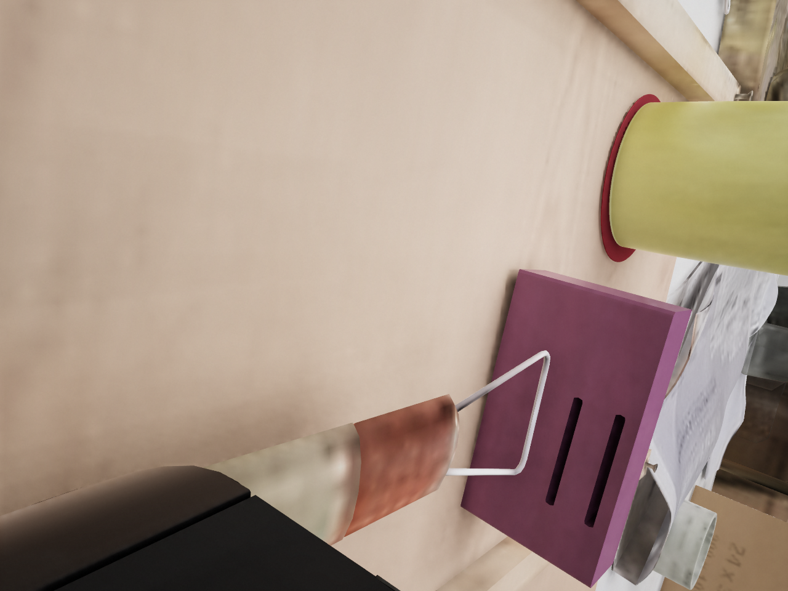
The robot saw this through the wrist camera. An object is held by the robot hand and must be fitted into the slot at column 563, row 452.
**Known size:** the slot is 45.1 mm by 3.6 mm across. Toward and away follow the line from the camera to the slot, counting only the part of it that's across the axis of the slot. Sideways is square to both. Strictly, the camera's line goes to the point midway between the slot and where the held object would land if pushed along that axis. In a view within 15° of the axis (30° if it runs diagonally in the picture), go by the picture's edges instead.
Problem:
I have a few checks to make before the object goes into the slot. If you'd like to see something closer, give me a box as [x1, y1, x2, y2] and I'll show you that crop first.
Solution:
[190, 151, 630, 591]
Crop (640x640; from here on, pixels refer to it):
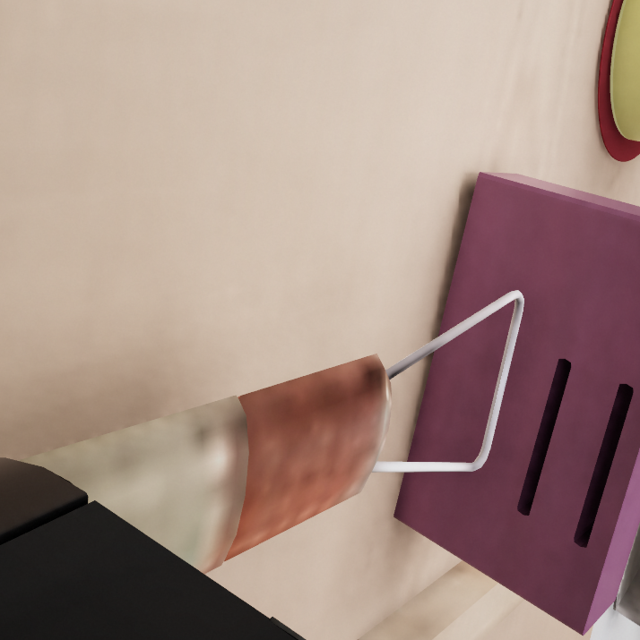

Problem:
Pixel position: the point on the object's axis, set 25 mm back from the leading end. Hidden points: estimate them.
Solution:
(445, 404)

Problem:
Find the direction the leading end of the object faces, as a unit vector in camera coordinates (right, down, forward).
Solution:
[0.67, -0.05, 0.74]

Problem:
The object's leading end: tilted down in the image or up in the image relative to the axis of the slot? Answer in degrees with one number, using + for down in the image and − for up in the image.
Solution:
-1

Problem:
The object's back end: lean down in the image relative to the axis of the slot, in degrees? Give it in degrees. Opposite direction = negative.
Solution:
1

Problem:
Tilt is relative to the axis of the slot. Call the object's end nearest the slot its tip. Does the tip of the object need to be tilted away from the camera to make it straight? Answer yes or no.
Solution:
yes

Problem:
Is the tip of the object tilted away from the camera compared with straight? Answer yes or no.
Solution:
no

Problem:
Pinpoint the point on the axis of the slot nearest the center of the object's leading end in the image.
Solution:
(482, 472)

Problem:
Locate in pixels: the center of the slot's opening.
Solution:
(543, 438)

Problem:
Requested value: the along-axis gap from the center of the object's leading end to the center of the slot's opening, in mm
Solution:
34.5

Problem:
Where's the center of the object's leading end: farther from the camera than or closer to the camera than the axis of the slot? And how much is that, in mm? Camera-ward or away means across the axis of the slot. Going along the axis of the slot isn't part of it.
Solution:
16.7 mm closer

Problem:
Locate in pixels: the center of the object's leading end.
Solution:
(504, 378)

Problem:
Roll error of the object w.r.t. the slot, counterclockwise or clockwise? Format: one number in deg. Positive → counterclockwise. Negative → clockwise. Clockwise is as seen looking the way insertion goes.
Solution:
1

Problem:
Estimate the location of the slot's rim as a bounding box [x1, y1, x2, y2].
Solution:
[516, 356, 572, 517]

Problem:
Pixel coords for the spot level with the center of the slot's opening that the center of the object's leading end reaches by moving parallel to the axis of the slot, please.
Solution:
(564, 355)

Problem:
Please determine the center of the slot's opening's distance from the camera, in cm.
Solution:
23.0 cm

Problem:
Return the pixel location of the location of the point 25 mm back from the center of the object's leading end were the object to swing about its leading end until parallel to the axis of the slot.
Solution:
(448, 400)

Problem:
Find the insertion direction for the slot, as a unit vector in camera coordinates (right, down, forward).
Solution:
[0.65, -0.01, 0.76]

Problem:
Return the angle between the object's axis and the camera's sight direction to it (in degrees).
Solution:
31

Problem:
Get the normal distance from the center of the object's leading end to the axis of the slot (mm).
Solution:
23.4
